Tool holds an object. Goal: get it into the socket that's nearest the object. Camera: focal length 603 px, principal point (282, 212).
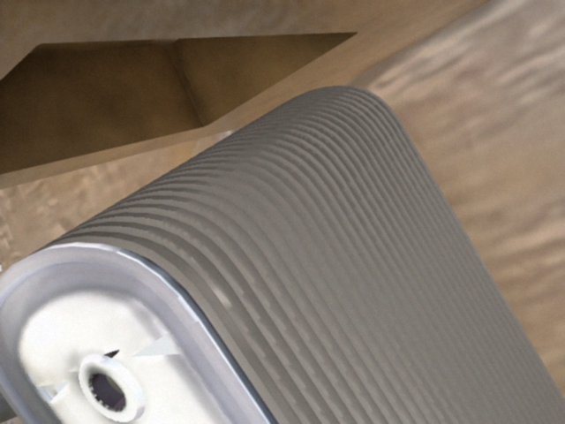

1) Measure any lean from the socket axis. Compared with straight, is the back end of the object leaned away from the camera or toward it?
Away from the camera
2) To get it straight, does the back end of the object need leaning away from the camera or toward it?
Toward the camera
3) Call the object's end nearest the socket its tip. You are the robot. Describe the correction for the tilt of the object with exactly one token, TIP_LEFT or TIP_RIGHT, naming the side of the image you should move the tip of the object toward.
TIP_RIGHT
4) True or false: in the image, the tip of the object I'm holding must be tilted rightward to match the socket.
True
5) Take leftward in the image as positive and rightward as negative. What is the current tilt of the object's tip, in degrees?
8°
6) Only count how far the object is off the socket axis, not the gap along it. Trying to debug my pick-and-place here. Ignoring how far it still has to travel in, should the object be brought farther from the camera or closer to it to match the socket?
Farther
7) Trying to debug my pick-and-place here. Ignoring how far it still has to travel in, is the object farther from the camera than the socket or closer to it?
Closer
